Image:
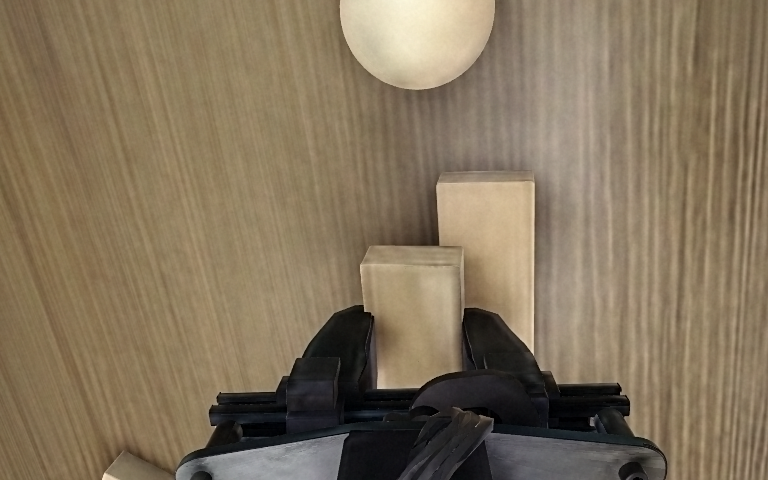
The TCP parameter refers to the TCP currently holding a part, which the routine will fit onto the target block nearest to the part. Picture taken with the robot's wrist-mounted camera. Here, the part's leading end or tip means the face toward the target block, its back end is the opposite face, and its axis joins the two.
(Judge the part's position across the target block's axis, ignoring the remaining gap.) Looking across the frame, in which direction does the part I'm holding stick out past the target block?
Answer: To the left.
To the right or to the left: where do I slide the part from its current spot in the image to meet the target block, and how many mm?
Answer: To the right, 21 mm
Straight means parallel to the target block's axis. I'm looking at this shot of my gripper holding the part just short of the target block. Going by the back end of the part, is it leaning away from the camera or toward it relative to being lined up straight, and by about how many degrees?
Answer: Away from the camera, 2°
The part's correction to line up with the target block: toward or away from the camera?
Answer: Toward
